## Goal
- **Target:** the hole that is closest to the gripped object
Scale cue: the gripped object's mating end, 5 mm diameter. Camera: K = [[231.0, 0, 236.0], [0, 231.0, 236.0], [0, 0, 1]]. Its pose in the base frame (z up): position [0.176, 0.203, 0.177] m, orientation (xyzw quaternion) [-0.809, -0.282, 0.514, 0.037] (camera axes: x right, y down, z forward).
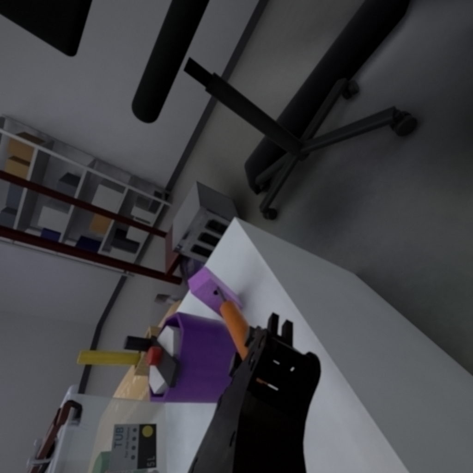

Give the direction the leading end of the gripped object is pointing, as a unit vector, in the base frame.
[-0.98, -0.17, -0.10]
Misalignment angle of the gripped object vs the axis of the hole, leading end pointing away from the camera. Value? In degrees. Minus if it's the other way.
11
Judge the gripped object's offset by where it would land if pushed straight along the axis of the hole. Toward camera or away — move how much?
7.8 mm away from the camera.
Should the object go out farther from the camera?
Yes
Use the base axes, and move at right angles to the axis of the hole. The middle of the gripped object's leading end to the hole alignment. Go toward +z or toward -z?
-z
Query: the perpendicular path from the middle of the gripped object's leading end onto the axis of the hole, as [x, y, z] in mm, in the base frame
[0.0, -7.6, -3.4]
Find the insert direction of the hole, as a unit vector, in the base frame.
[-1.00, 0.00, 0.00]
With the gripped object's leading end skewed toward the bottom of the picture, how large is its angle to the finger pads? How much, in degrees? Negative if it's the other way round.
1
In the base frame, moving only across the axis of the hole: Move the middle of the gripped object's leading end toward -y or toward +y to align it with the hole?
-y
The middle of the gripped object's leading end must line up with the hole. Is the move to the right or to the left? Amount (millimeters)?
Left, 3.1 mm
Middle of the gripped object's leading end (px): [217, 287]
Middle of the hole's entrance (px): [216, 292]
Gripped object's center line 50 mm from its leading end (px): [229, 310]
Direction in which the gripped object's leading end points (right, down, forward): [-0.31, -0.23, 0.92]
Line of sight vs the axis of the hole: 41°
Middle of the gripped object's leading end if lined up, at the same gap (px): [216, 293]
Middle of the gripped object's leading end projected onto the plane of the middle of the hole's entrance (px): [217, 286]
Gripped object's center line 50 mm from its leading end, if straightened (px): [230, 318]
